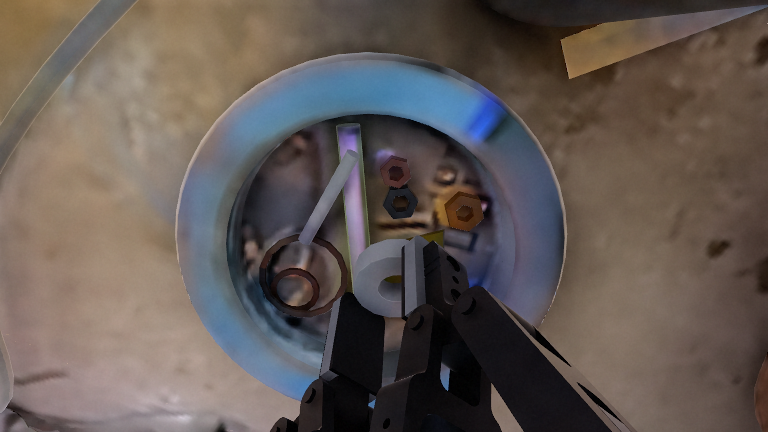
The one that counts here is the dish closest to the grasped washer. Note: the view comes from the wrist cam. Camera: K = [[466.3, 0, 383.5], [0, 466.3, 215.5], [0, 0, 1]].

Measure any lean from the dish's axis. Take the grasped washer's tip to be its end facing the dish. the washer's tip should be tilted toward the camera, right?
no
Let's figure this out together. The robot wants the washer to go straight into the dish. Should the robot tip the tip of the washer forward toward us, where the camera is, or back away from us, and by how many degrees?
Back away from us, 17 degrees.
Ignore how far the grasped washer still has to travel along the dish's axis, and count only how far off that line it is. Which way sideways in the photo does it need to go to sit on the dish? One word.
left
